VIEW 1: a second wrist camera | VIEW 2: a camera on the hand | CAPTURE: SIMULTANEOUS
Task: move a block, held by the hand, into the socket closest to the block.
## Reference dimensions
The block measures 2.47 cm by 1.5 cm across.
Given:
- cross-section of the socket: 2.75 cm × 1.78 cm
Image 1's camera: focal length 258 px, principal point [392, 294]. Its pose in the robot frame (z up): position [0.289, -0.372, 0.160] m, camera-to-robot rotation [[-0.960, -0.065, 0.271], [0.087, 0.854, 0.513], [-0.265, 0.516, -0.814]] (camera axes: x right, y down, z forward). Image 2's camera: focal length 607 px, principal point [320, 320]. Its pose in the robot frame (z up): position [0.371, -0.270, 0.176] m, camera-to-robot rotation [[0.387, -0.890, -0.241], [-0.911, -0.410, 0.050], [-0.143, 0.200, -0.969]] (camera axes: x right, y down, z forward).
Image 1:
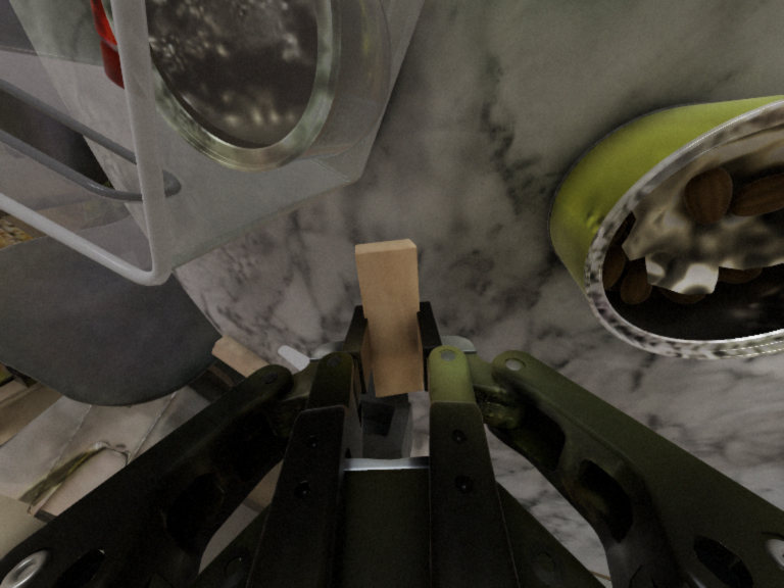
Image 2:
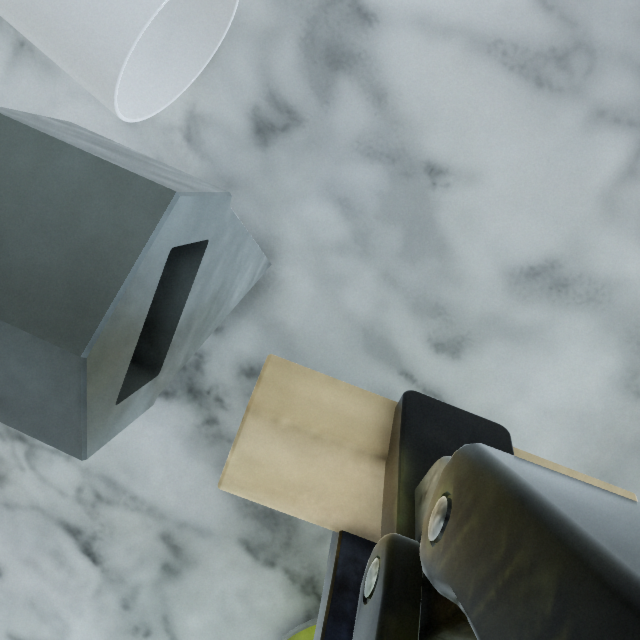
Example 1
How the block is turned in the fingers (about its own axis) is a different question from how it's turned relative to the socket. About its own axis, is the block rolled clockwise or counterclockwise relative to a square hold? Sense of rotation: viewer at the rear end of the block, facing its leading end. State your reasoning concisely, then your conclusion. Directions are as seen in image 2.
Across its leading end, its midline runs from [230, 450] to [252, 394]
Square in the fingers, that would run from [231, 446] to [251, 398]
So it's rolled about 8° counterclockwise
Final answer: counterclockwise

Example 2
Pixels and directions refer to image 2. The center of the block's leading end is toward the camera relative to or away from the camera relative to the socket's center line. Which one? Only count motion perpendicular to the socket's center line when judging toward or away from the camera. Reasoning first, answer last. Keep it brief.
Image 2: leading end at [241, 421], socket at [164, 318]
Image 1: leading end at [398, 384], socket at [367, 416]
Let g be the gap along the axis, d the offset away from image 2's camera, and s the offset downward in image 2
s ≈ 10.6 mm
In image 2 it looks 21.1 mm out along the axis: 0.96 g + 0.28 d - 0.01 s = 21.1
In image 1 it looks 19.2 mm across the axis (right is positive): 0.81 d + 0.59 s = 19.2
Solving: g = 17.4 mm, d = 16.0 mm
Final answer: away

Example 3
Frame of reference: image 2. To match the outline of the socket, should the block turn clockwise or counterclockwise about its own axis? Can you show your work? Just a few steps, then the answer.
Across its leading end, its midline runs from [230, 450] to [252, 394]
Matched to the socket, that would run from [234, 438] to [248, 406]
So it's rolled about 23° counterclockwise
Final answer: clockwise

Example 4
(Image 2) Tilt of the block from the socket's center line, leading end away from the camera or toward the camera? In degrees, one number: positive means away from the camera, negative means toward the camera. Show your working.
If it were straight, the block would be seen about 84° from end-on
It's seen about 89° from end-on
Its rear end leans 89 - 84 = 5° away from the camera, so its leading end points toward the camera
Final answer: -5

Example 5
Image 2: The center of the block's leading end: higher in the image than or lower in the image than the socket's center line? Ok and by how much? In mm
lower, 10.6 mm

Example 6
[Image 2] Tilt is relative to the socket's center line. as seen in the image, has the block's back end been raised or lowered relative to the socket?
it's been raised.

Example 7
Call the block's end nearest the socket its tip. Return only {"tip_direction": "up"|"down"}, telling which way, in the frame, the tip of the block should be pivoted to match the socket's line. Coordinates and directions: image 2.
{"tip_direction": "up"}

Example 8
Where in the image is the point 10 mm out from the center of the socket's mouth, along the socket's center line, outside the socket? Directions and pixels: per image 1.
[365, 404]

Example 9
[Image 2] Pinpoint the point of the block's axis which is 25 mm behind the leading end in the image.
[364, 467]

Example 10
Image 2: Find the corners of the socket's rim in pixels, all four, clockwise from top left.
[171, 247], [209, 239], [159, 374], [114, 407]

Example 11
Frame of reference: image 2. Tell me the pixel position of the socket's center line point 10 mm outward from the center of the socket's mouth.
[218, 343]

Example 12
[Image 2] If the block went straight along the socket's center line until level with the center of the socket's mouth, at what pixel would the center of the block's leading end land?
[158, 382]

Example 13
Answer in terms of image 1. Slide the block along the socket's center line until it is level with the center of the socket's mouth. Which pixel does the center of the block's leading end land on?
[400, 404]

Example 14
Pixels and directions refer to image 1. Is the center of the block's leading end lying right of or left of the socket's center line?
right

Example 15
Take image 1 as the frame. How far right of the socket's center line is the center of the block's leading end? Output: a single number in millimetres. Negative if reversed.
19.0
